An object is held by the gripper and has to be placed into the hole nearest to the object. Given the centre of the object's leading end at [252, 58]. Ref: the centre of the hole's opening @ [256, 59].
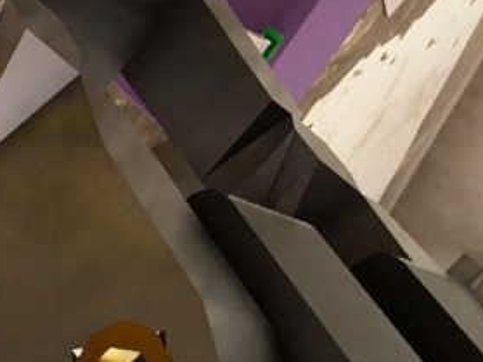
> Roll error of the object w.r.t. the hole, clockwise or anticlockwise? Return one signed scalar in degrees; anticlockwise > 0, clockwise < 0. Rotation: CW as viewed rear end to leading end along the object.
-1
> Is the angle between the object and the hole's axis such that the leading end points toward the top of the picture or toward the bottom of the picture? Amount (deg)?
down, 7 deg
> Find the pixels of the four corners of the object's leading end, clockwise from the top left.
[264, 36], [270, 41], [240, 81], [234, 75]
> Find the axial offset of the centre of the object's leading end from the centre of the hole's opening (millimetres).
2.1 mm
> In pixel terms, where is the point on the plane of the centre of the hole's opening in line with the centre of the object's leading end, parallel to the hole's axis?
[255, 58]
